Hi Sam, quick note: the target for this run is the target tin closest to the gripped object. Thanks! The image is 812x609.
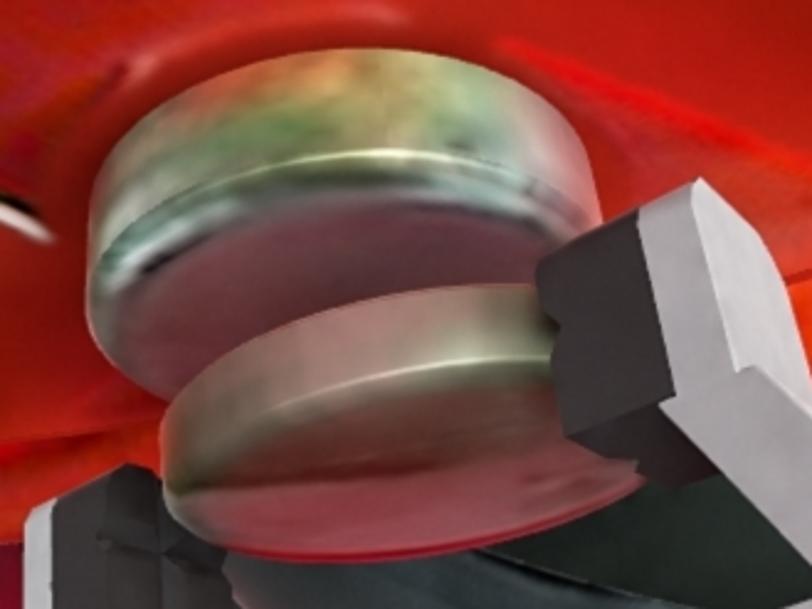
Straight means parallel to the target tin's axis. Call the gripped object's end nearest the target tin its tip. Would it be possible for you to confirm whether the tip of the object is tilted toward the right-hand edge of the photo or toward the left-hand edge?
It is tilted toward the left-hand edge.

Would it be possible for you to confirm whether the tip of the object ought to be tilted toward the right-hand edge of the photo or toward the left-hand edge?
It ought to be tilted toward the right-hand edge.

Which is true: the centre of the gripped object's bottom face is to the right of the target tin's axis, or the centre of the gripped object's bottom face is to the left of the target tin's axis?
right

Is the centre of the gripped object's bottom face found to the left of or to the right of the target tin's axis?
right

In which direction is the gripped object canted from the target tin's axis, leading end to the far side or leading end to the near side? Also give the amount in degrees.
3° to the near side

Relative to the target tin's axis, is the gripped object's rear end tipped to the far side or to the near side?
far side

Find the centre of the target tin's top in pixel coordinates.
(351, 320)

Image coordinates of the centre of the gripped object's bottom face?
(422, 408)

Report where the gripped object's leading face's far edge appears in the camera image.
(425, 492)

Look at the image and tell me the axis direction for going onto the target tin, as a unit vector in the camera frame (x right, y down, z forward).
[-0.10, -0.90, 0.43]

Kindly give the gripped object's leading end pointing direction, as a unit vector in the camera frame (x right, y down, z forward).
[-0.15, -0.91, 0.38]

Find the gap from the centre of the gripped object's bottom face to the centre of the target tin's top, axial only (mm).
11.5

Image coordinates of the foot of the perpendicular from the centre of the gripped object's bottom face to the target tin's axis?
(360, 417)

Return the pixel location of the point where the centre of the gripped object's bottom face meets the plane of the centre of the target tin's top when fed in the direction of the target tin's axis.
(411, 312)

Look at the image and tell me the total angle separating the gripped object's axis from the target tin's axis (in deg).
4
